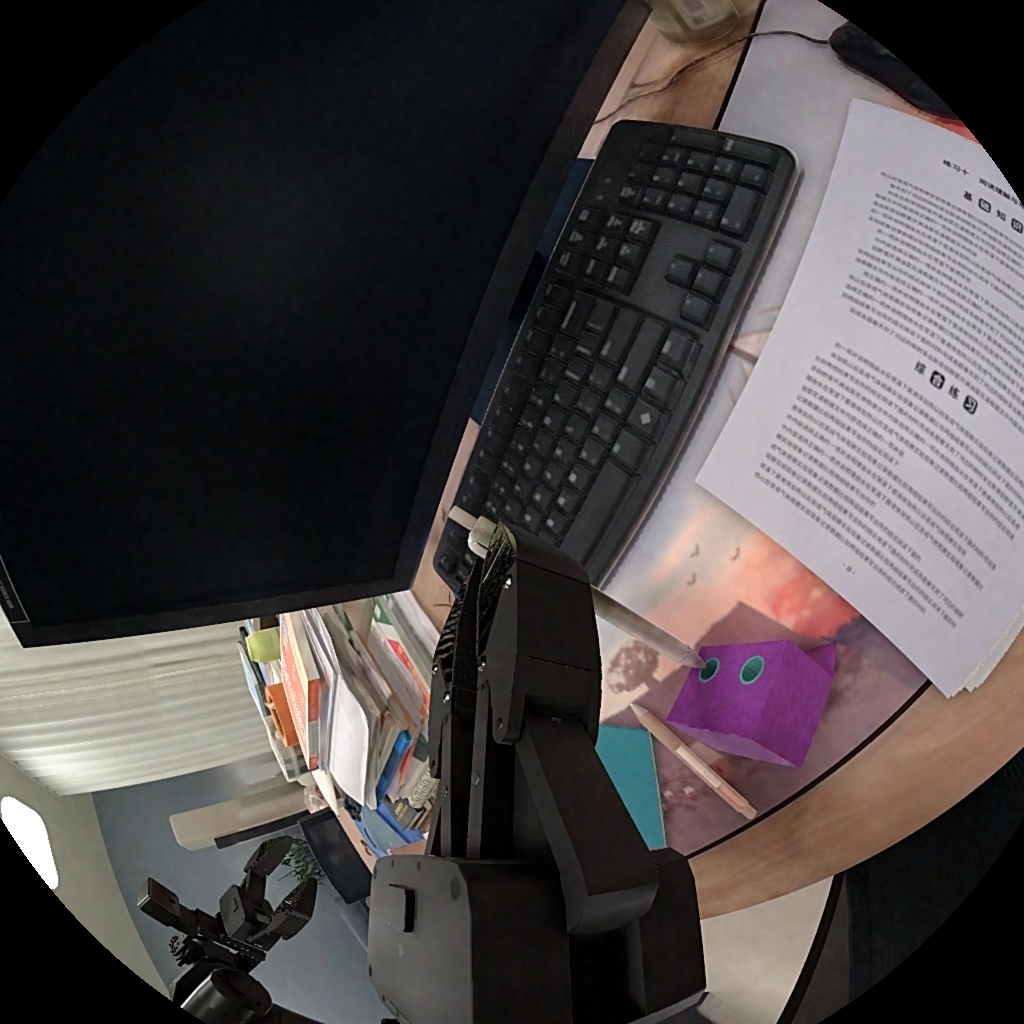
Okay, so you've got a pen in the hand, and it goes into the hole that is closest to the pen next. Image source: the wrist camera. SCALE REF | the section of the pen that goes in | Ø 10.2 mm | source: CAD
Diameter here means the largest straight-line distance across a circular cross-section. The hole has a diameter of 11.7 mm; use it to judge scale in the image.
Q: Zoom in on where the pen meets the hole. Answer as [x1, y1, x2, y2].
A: [640, 610, 740, 710]
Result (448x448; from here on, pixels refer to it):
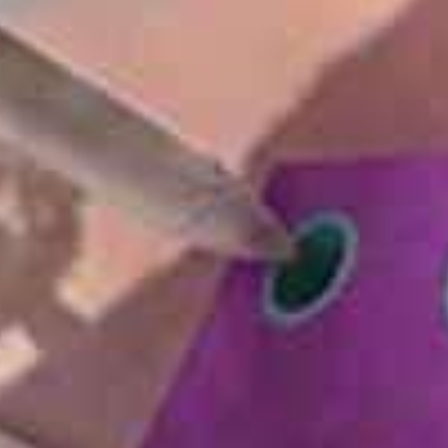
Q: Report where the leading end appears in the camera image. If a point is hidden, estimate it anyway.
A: [293, 256]
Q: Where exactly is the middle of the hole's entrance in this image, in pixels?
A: [309, 267]
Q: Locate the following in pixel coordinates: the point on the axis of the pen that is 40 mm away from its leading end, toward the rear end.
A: [35, 104]
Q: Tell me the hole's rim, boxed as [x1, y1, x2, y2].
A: [272, 222, 347, 312]
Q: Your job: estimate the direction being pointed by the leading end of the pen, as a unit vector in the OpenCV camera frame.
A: [0.84, 0.53, 0.05]
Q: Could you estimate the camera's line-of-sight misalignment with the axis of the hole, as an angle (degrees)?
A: 55°
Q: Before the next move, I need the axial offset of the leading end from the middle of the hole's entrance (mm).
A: 2.6 mm
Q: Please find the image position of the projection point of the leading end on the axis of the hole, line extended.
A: [294, 257]
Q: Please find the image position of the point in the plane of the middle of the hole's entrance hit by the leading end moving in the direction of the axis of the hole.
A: [308, 266]
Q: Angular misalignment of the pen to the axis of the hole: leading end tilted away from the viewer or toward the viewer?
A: away
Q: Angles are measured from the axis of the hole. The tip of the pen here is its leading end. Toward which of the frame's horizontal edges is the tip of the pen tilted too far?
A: Toward the top edge
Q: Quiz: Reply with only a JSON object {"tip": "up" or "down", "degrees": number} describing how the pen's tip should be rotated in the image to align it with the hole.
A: {"tip": "down", "degrees": 3}
